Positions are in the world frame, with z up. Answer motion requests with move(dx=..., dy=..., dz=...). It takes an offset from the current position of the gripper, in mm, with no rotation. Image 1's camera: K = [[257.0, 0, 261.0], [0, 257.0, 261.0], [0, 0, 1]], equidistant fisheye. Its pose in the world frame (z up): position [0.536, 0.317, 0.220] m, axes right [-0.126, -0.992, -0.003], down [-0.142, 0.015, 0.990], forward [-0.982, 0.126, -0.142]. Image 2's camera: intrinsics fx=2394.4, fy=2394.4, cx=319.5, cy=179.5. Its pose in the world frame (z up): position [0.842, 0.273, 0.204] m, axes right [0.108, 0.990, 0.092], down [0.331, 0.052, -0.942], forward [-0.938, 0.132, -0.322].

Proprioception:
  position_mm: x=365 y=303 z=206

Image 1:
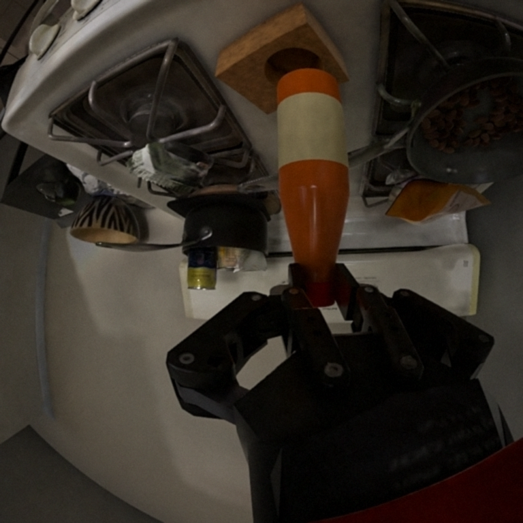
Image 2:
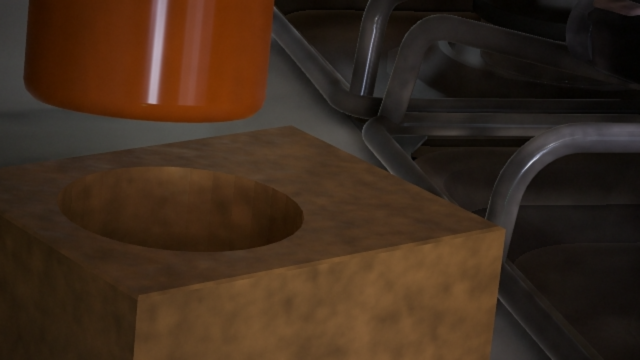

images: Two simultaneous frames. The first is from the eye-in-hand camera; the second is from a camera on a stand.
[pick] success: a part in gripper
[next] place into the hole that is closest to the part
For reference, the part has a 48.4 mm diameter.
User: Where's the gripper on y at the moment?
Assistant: 303
